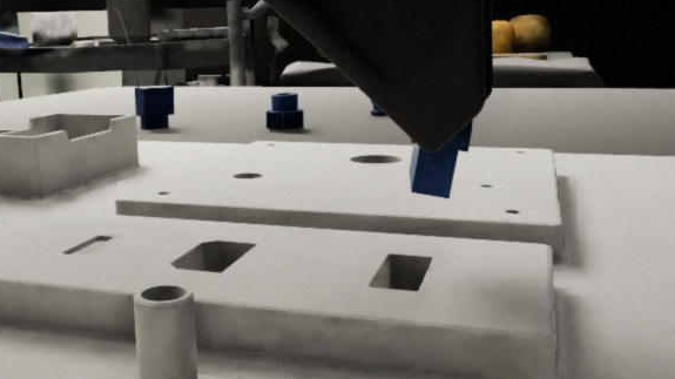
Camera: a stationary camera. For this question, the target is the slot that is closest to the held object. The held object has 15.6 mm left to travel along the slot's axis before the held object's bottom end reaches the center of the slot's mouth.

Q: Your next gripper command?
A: Swing the held object's tail end 9° left, pivoting on its leading end. Twist it 10° clockwise, as seen from its tail end. Move the held object 4.5 mm left and 2.3 mm closer to the camera. Then slide it straight in.
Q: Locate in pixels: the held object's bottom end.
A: (427, 183)
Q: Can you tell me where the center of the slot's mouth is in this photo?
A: (402, 270)
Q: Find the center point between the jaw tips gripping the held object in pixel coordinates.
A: (465, 119)
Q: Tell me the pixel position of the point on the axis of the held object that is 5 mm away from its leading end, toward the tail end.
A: (432, 156)
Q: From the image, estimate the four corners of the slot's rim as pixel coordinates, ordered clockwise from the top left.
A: (388, 253), (433, 256), (418, 290), (367, 286)
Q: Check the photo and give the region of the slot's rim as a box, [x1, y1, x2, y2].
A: [367, 253, 433, 290]
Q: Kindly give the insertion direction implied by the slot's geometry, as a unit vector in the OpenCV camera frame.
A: [0.02, 0.99, 0.13]
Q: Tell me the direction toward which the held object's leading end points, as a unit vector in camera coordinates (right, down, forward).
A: [-0.12, 0.97, 0.19]
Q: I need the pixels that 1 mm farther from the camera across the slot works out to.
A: 1.7
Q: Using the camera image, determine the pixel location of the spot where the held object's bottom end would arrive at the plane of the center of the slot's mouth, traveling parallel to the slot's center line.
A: (427, 267)
